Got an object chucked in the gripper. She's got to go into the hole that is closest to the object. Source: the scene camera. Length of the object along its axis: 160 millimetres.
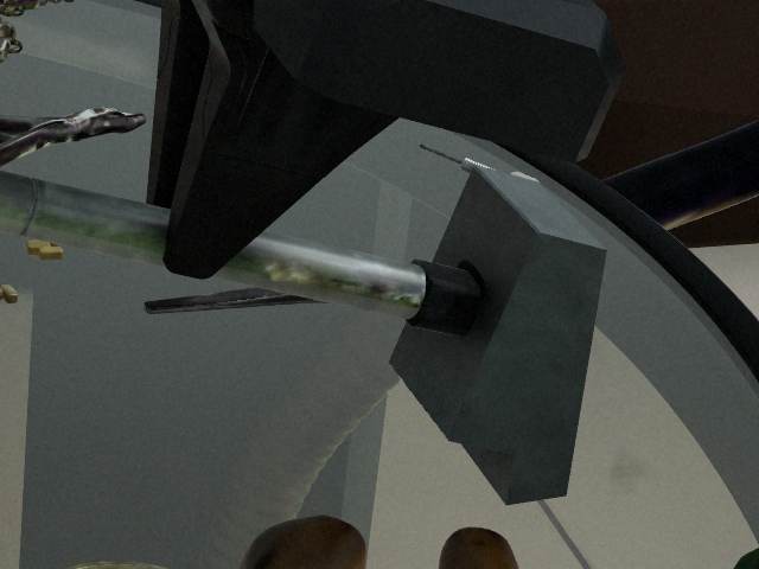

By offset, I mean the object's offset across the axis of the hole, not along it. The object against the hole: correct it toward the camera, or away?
away
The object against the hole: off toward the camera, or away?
toward the camera
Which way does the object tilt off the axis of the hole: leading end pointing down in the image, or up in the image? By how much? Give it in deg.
Up, 1°
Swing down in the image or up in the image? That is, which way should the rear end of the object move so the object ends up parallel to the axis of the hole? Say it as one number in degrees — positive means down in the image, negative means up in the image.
-1
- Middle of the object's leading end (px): (465, 304)
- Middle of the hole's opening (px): (462, 300)
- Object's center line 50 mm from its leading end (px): (274, 261)
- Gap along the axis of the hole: 2 mm
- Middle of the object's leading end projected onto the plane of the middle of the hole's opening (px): (474, 306)
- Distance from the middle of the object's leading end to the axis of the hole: 6 mm
